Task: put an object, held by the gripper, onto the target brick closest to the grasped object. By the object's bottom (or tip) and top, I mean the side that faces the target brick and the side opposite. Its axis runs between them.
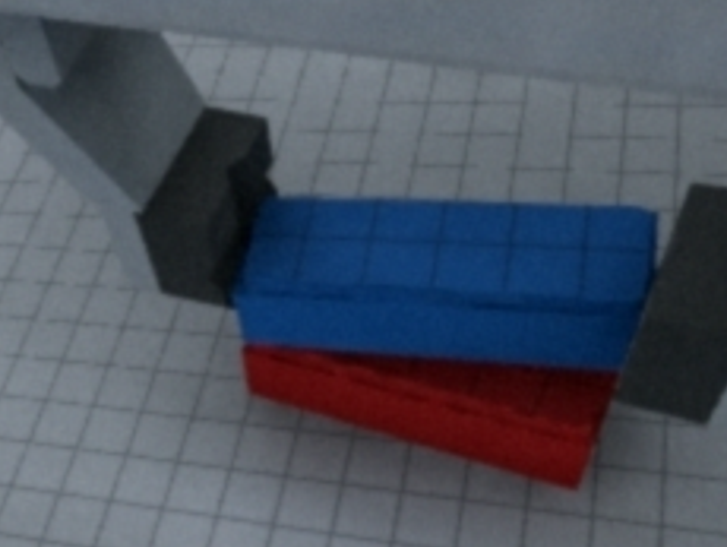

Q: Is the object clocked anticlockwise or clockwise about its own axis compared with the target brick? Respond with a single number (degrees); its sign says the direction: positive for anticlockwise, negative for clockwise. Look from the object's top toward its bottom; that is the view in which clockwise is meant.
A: 13
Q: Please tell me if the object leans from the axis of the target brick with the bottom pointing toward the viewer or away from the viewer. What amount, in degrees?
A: 4° away
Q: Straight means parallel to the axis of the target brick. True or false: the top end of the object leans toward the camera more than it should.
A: True
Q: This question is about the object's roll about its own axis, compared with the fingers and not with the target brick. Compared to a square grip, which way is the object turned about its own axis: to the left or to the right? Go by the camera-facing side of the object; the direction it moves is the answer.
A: Right
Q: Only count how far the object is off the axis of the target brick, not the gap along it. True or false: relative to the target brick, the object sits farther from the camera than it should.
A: True
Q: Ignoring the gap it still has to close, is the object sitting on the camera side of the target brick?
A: No
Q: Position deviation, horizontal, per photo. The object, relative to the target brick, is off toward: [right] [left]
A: Right
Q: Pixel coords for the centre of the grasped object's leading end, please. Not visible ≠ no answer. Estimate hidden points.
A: [434, 306]
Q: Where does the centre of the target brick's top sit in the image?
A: [425, 342]
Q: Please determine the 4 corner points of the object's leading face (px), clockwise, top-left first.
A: [266, 250], [639, 266], [632, 371], [242, 342]
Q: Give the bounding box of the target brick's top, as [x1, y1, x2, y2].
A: [245, 266, 623, 433]
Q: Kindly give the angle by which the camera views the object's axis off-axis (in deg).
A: 39
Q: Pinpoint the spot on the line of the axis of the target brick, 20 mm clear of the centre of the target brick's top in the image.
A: [435, 223]
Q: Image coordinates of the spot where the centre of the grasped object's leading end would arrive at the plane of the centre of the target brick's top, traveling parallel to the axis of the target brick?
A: [432, 326]
